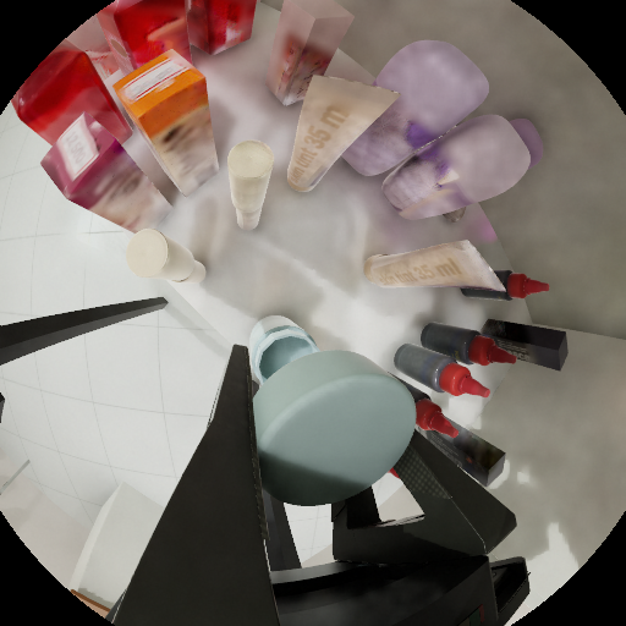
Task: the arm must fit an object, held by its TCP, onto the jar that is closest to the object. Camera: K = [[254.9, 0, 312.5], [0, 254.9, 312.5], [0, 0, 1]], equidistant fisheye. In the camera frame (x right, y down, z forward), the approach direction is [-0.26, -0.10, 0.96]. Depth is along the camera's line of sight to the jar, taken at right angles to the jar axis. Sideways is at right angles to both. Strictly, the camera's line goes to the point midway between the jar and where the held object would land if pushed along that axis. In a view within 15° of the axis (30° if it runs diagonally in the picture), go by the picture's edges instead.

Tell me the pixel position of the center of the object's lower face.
(321, 417)
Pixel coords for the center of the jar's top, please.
(290, 366)
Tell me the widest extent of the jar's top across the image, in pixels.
67 px
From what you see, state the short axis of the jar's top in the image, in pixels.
62 px
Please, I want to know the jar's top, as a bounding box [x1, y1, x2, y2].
[256, 333, 322, 397]
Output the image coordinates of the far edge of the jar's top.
(305, 392)
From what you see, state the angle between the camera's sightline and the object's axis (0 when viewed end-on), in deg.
43°
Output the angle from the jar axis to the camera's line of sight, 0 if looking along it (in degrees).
21°
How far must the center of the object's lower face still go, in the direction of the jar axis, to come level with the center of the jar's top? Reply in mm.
67.1 mm
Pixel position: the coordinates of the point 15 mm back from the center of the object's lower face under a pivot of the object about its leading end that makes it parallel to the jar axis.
(340, 447)
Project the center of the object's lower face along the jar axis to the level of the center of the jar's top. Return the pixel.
(283, 355)
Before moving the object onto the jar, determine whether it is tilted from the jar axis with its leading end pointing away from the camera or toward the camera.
Toward
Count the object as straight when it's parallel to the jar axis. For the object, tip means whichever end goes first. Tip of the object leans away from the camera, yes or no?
No
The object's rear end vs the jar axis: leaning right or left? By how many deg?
Right, 1°
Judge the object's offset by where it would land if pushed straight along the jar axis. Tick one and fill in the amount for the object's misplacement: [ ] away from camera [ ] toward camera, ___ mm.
Toward camera, 7.5 mm
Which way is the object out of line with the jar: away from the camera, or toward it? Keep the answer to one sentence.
It is out of line toward the camera.
